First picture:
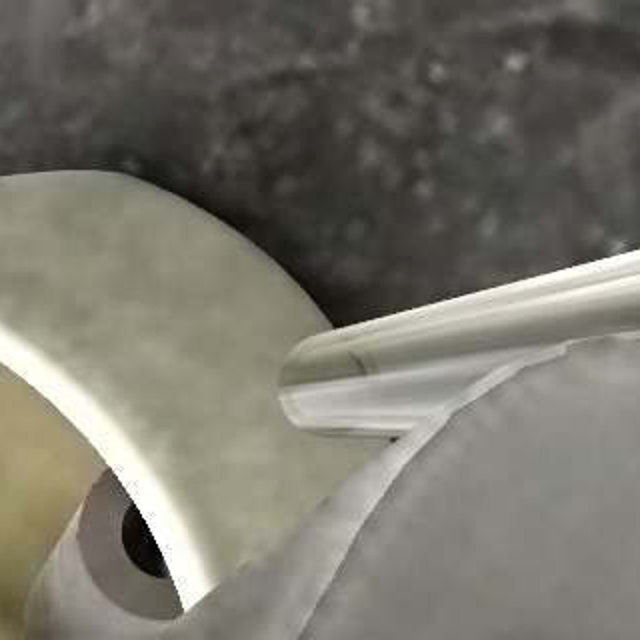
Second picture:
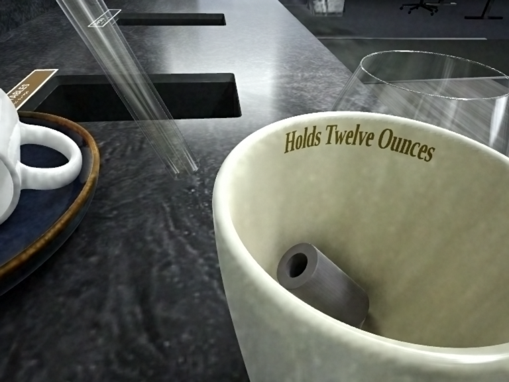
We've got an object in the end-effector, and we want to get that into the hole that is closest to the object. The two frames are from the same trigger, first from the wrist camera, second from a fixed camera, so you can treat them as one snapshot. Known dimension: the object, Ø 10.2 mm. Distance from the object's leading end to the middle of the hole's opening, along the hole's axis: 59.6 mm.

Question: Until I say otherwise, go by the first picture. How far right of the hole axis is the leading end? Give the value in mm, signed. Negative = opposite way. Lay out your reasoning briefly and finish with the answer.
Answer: Leading end at (329, 384), hole at (169, 531)
Gap along the axis ≈ 59.6 mm
Pushed straight in, it lands at (200, 549)
Its miss has a component of 33.4 px right
Scale that way ≈ 8.42 px/mm
Offset = 33.4 / 8.42 = 4.0 mm
Final answer: 4.0

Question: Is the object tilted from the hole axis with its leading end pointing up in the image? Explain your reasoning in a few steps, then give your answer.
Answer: Leading end at (329, 384)
50 mm back along its center line: (427, 372)
If it were straight, that would be at (485, 184)
The difference has a component of 182.2 px down in the image
At about 11.53 px/mm, that's 182.2 / 11.53 = 15.8 mm
Its rear end leans asin(15.8 / 50) = 18° that way, so its leading end points up in the image
Final answer: Yes

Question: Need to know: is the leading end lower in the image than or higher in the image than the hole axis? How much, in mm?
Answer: Lower, 1.7 mm
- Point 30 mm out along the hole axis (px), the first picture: (225, 453)
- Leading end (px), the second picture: (187, 171)
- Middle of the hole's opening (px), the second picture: (296, 264)
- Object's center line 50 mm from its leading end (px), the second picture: (91, 18)
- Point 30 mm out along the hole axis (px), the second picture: (247, 226)
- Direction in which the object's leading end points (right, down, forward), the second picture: [0.41, 0.78, 0.47]
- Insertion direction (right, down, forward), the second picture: [0.66, 0.58, 0.47]
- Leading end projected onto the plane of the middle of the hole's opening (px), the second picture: (293, 257)

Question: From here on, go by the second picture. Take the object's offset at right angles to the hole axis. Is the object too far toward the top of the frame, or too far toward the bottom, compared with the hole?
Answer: Too far toward the top

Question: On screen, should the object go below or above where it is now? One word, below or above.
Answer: below
